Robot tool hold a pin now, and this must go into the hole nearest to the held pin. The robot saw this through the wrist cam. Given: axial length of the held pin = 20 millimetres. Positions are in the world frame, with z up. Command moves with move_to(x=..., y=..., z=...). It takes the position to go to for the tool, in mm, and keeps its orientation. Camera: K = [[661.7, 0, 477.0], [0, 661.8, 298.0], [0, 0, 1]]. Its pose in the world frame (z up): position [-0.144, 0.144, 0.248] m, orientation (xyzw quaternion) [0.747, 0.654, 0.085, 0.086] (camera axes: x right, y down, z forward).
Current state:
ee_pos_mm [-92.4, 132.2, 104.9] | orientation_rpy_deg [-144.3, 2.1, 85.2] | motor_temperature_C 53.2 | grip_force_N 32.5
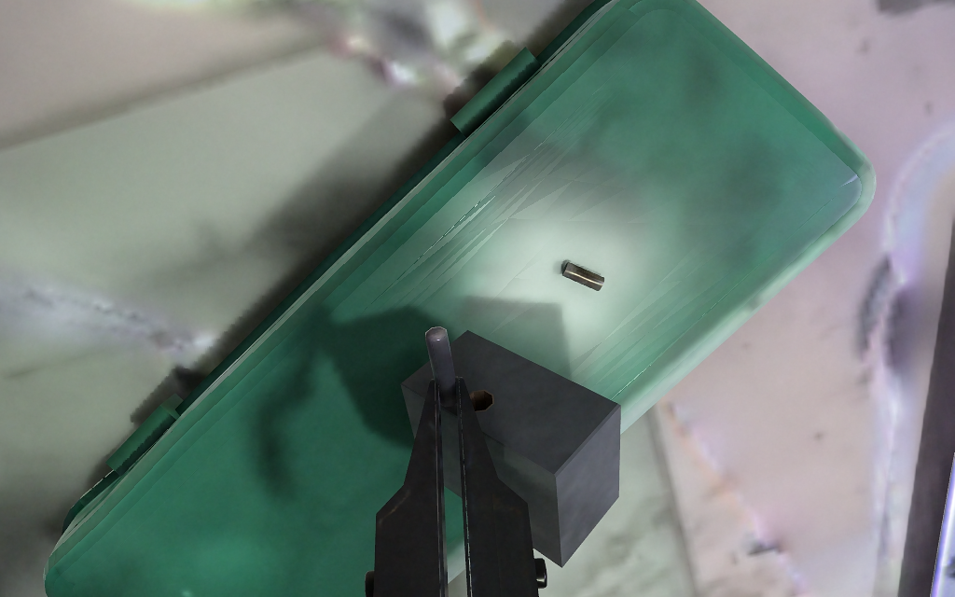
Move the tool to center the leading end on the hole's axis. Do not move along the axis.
move_to(x=-93.4, y=138.7, z=102.4)
